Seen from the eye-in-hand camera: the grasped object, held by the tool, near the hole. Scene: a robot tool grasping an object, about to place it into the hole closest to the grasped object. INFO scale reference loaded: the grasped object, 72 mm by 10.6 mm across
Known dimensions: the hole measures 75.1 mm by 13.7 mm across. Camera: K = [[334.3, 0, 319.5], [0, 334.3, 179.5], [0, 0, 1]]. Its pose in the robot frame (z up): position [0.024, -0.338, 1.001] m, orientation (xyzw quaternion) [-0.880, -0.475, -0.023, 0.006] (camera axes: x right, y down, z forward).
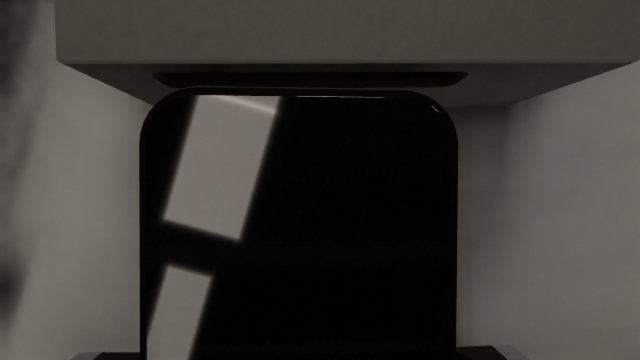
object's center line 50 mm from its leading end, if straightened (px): [305, 303]
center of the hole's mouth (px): [313, 80]

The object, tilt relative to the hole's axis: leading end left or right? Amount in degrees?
right, 1°

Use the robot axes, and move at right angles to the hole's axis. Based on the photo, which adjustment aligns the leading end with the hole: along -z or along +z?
-z
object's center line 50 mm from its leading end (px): [301, 303]
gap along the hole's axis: 3.6 mm
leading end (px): [302, 90]

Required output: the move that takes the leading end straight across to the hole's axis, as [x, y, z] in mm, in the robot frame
[1.5, 2.3, -4.7]

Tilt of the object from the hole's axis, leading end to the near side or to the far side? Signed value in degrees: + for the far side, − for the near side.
0

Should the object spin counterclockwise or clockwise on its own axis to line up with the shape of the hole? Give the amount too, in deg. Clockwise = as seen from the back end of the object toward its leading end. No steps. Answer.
0°
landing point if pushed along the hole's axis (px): [302, 74]

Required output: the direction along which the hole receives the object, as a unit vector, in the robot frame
[-0.85, 0.53, 0.00]

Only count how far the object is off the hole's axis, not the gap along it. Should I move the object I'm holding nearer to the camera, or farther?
I should move it farther.

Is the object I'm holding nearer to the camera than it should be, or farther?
It's nearer than it should be.

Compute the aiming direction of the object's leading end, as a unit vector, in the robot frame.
[-0.83, 0.55, 0.00]
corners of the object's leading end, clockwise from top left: [168, 82], [431, 87], [417, 96], [184, 93]
